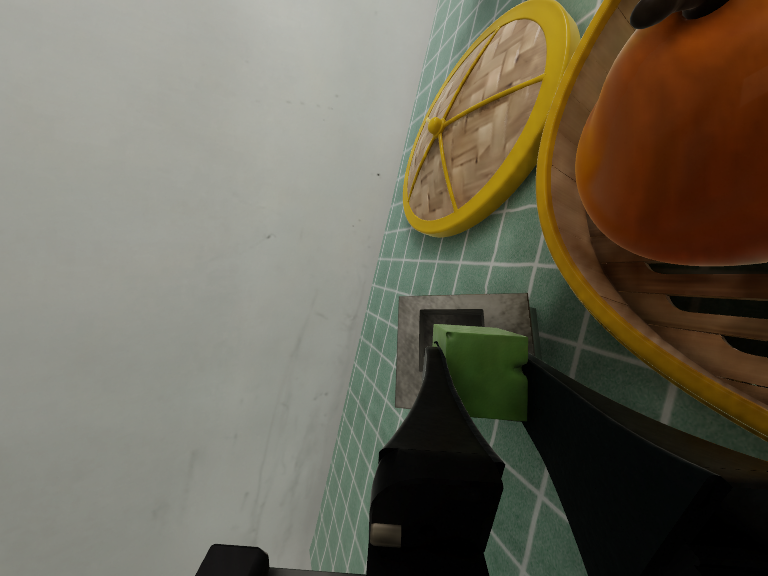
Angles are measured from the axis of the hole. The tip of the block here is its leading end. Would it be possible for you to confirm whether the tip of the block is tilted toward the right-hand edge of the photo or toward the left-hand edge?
It is tilted toward the left-hand edge.
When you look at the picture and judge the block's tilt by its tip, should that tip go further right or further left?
The tip should go further right.
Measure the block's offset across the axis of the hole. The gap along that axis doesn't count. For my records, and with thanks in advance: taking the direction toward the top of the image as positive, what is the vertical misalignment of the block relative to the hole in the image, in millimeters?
-9.8 mm
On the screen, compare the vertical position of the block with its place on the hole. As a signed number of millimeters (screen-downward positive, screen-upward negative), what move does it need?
-9.8 mm
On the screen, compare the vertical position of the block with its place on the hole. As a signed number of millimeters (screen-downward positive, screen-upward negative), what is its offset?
+9.8 mm
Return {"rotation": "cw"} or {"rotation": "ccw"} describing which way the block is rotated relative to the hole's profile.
{"rotation": "cw"}
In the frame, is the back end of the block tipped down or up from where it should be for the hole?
down
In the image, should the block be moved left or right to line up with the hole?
Left
